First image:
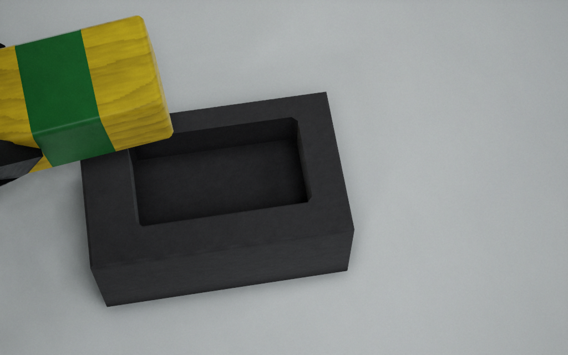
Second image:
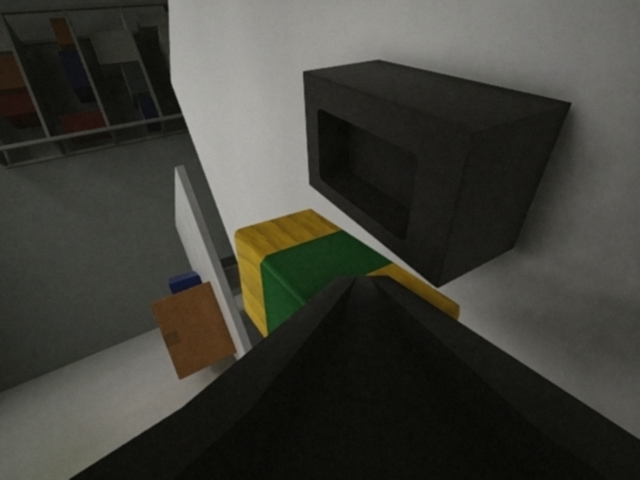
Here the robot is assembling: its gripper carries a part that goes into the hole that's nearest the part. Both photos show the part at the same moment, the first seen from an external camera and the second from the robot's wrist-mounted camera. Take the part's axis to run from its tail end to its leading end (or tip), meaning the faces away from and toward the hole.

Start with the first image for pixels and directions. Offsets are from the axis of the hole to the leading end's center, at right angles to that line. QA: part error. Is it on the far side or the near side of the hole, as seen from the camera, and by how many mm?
Far side, 13.3 mm
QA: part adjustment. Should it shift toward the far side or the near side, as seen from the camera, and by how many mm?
Near side, 13.3 mm
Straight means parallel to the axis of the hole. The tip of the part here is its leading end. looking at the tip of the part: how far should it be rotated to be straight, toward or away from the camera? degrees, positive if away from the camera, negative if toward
-5°
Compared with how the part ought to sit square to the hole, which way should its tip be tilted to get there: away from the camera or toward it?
Toward it
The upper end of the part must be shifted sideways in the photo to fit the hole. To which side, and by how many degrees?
Right, 4°
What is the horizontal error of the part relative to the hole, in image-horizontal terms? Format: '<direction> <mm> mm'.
left 32.9 mm
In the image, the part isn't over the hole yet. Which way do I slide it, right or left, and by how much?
Right, 32.9 mm
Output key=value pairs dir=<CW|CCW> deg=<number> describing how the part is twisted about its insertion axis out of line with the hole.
dir=CCW deg=5
